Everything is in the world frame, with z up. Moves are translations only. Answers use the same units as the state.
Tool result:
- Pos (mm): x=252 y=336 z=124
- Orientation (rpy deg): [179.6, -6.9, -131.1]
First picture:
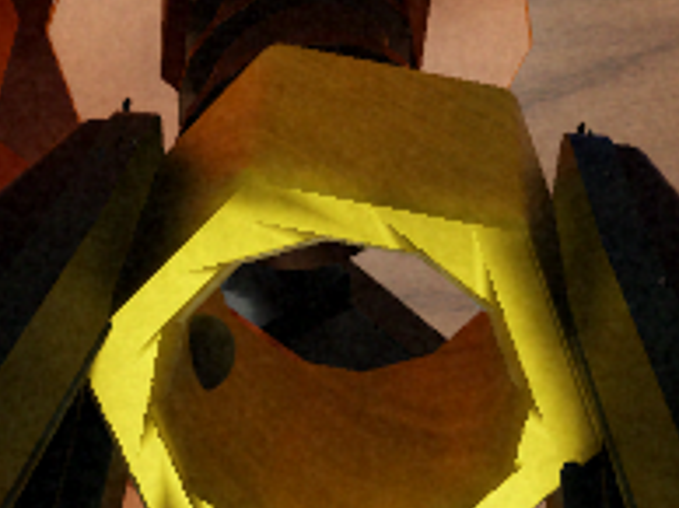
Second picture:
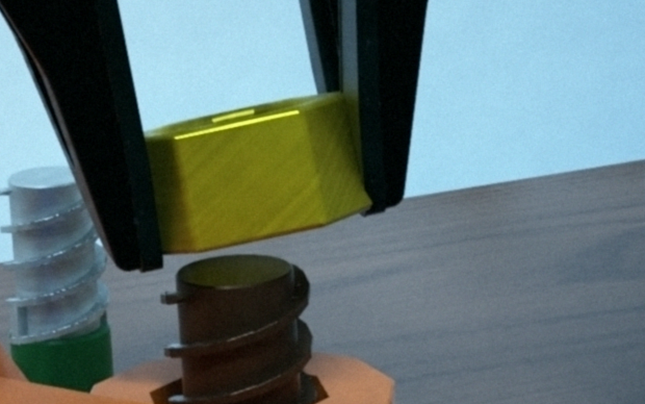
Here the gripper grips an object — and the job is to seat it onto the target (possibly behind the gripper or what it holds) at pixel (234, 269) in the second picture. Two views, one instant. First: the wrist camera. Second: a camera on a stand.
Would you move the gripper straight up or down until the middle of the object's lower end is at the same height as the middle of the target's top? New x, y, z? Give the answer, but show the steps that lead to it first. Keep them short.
Now at x=252 y=336 z=124
Move by x=0 y=0 z=-5
x: 252 + 0 = 252
y: 336 + 0 = 336
z: 124 - 5 = 119
=> x=252 y=336 z=119
